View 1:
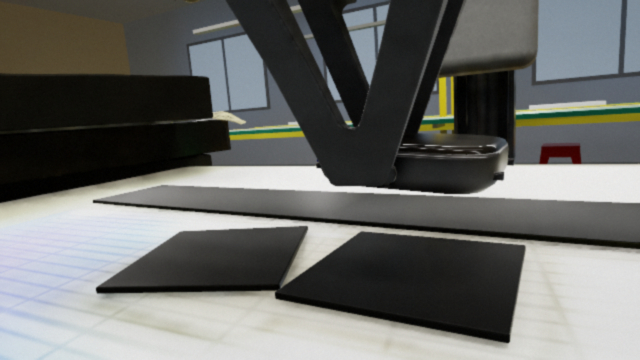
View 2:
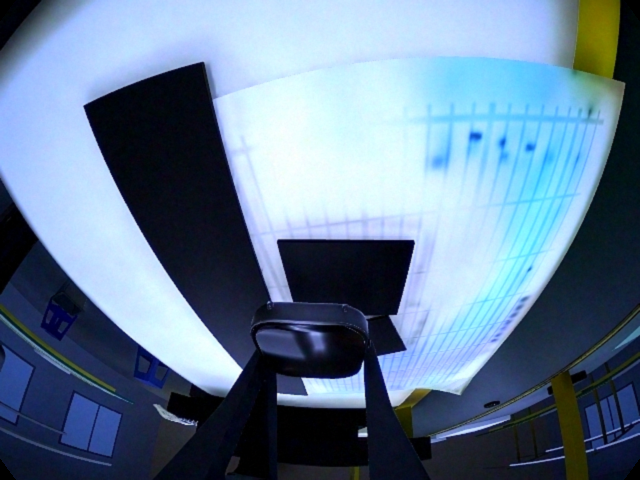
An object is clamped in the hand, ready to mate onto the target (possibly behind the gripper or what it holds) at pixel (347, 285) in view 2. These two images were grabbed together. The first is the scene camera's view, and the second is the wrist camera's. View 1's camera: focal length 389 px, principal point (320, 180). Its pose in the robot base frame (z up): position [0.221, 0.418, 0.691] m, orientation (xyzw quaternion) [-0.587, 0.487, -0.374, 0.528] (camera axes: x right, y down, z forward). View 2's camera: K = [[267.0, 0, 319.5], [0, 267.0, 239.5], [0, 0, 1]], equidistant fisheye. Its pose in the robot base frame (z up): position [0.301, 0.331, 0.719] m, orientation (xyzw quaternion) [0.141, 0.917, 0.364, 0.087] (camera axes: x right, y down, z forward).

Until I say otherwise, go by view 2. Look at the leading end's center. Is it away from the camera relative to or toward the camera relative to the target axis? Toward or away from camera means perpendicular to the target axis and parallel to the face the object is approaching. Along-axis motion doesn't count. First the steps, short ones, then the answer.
View 2: leading end at (312, 331), target at (347, 285)
View 1: leading end at (412, 180), target at (411, 266)
Let g be the gap along the axis, d the offset away from view 2's camera, and s the offset to the right in view 2
s ≈ -13.7 mm
In view 2 it looks 18.5 mm out along the axis: 0.81 g + 0.59 d + 0.04 s = 18.5
In view 1 it looks 1.4 mm across the axis (right is positive): -0.94 d - 0.35 s = 1.4
Solving: g = 20.9 mm, d = 3.6 mm
Answer: away

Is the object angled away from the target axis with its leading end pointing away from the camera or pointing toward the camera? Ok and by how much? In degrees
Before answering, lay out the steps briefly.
If it were straight, the object would be seen about 64° from end-on
It's seen about 61° from end-on
Its rear end leans 64 - 61 = 3° toward the camera, so its leading end points away from the camera
Answer: 3° away

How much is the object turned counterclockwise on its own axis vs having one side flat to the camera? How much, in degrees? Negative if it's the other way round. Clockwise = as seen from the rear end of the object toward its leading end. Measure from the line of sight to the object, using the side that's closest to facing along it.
+5

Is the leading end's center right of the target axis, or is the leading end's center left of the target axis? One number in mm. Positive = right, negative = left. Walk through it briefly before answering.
Leading end at (312, 331), target at (347, 285)
Gap along the axis ≈ 21.1 mm
Pushed straight on, it lands at (315, 289)
Its miss has a component of 31.0 px left
Scale that way ≈ 2.27 px/mm
Offset = 31.0 / 2.27 = 13.7 mm
Answer: -13.7
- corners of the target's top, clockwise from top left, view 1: (273, 291), (361, 229), (526, 244), (511, 340)
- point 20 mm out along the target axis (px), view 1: (408, 194)
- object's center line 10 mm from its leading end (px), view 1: (413, 146)
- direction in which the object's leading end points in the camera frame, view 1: [0.03, 0.98, 0.19]
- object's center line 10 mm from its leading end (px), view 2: (310, 353)
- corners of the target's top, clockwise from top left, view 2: (275, 241), (420, 242), (397, 315), (293, 315)
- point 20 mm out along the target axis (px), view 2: (347, 326)
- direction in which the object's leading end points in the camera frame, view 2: [0.06, -0.65, 0.75]
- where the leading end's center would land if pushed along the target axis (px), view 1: (415, 248)
